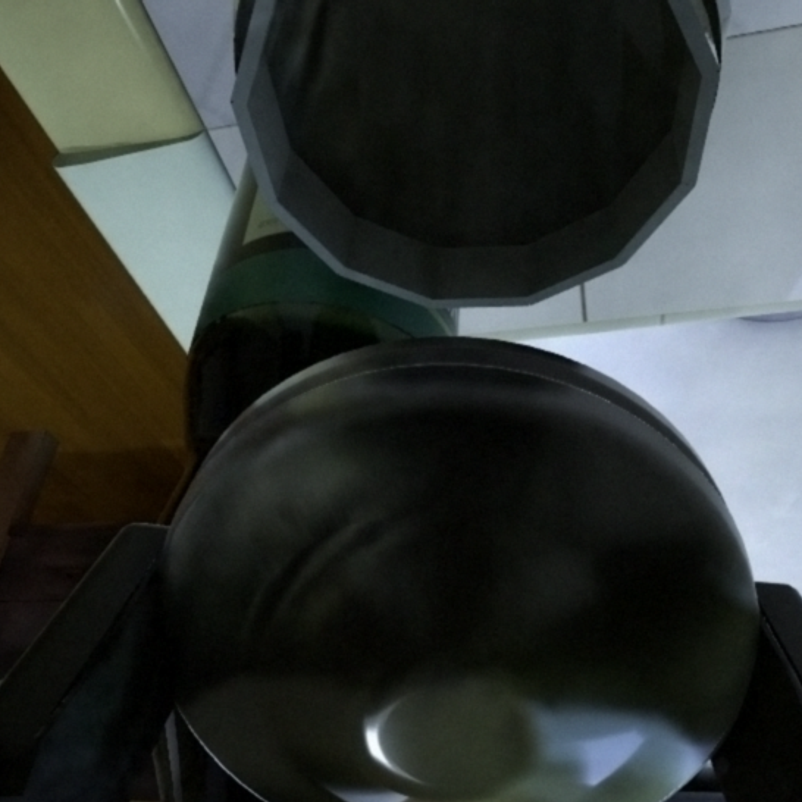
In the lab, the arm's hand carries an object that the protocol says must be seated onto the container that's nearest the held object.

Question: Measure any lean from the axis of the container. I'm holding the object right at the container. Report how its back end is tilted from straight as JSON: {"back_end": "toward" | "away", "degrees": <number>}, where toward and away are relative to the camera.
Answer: {"back_end": "toward", "degrees": 29}
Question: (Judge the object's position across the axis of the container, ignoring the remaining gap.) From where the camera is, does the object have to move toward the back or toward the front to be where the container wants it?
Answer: front
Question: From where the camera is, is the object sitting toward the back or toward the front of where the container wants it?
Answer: back
